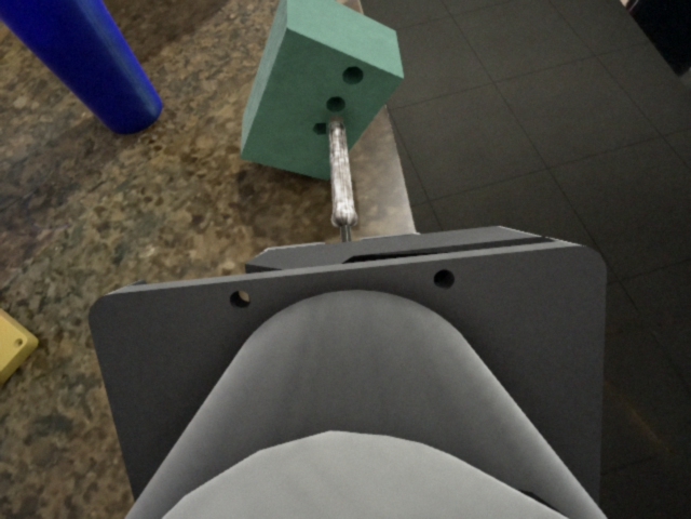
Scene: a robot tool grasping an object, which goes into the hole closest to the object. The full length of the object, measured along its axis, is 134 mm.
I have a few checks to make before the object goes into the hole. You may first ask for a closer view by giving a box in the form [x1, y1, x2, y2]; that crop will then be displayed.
[270, 80, 380, 190]
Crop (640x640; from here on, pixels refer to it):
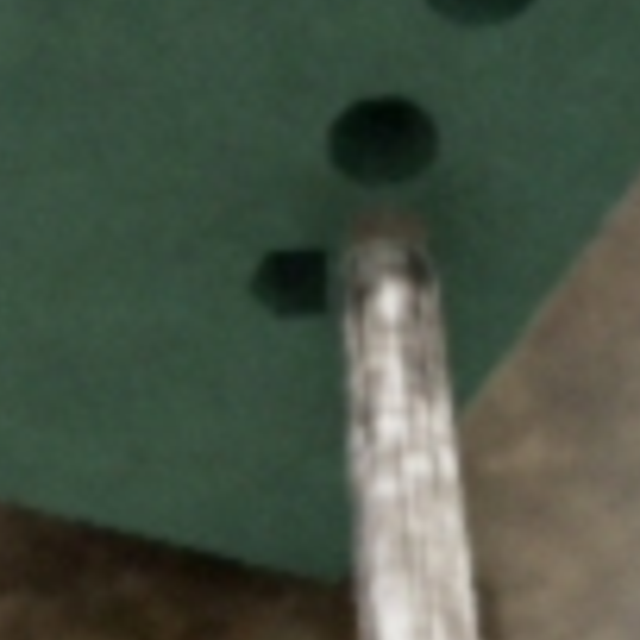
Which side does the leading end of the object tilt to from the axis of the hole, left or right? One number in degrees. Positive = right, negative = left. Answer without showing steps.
-1
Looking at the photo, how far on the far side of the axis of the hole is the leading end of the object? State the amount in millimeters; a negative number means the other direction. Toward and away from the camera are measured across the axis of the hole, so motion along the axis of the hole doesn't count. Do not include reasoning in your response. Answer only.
+6.9
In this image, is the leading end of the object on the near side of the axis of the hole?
no
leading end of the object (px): (381, 227)
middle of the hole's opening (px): (382, 142)
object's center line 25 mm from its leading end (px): (399, 422)
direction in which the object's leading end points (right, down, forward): [-0.08, -0.91, 0.40]
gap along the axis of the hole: 4.3 mm
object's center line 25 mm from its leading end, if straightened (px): (394, 422)
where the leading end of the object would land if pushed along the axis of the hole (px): (379, 195)
